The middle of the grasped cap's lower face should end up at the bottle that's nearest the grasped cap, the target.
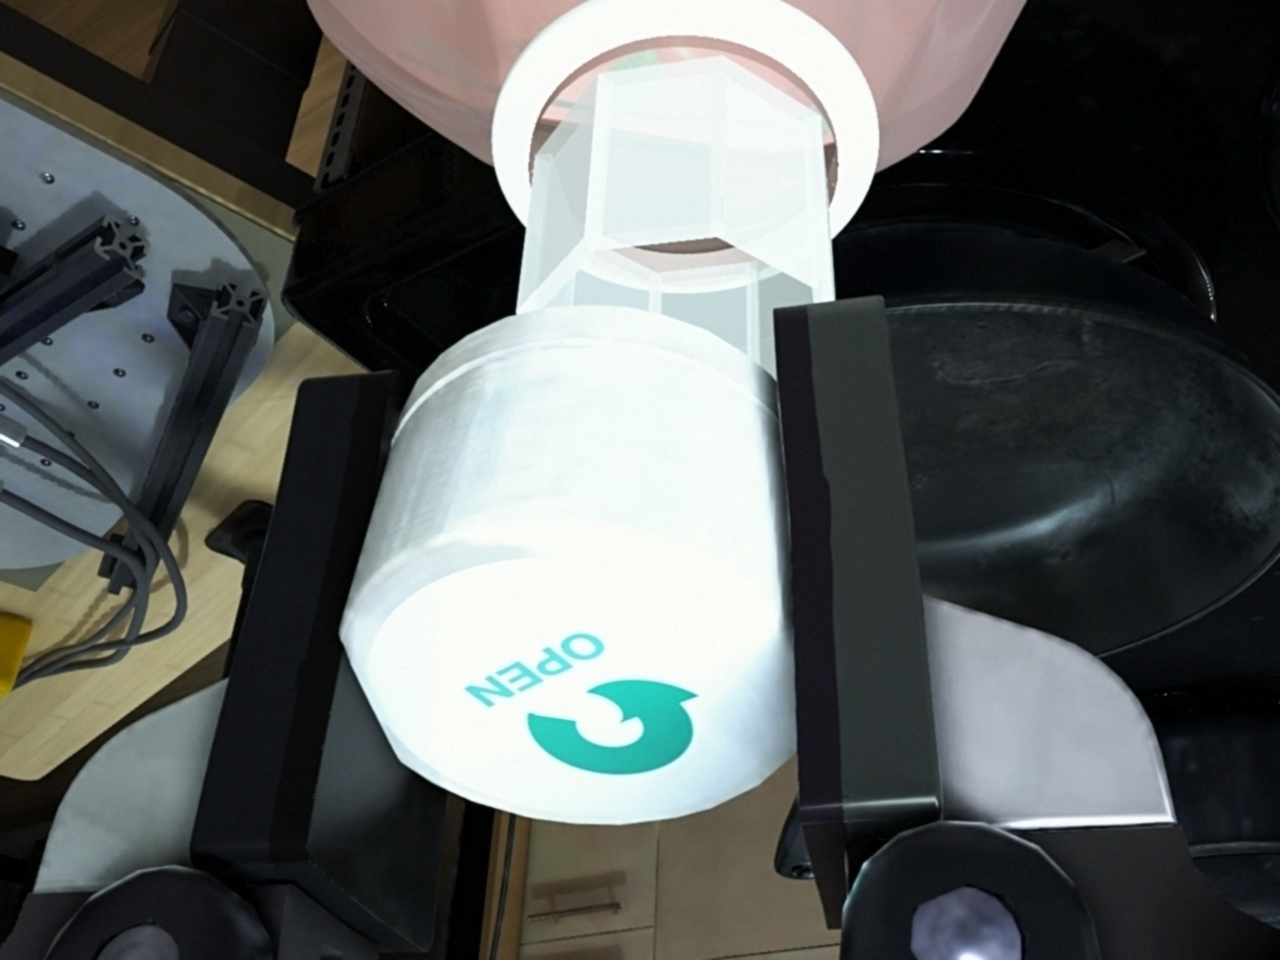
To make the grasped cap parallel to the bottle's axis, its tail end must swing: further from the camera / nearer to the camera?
Further
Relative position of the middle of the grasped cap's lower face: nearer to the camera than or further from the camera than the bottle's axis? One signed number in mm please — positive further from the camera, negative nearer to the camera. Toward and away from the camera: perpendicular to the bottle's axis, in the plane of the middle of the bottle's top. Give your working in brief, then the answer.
Leading end at (605, 472), bottle at (680, 339)
Gap along the axis ≈ 9.4 mm
Pushed straight on, it lands at (612, 374)
Its miss has a component of 39.1 px further from the camera
Scale that way ≈ 8.1 px/mm
Offset = 39.1 / 8.1 = 4.8 mm
=> 4.8
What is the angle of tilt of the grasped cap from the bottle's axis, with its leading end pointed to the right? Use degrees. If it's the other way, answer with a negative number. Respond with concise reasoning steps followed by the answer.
Leading end at (605, 472)
20 mm back along its center line: (583, 680)
If it were straight, that would be at (588, 720)
The difference has a component of 4.6 px to the left
At about 15.3 px/mm, that's 4.6 / 15.3 = 0.3 mm
Its tail end leans asin(0.3 / 20) = 1° that way, so its leading end points to the right
=> 1
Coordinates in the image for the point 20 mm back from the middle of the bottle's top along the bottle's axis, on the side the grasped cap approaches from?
(673, 566)
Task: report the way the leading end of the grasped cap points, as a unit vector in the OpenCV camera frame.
[0.05, -0.67, 0.74]
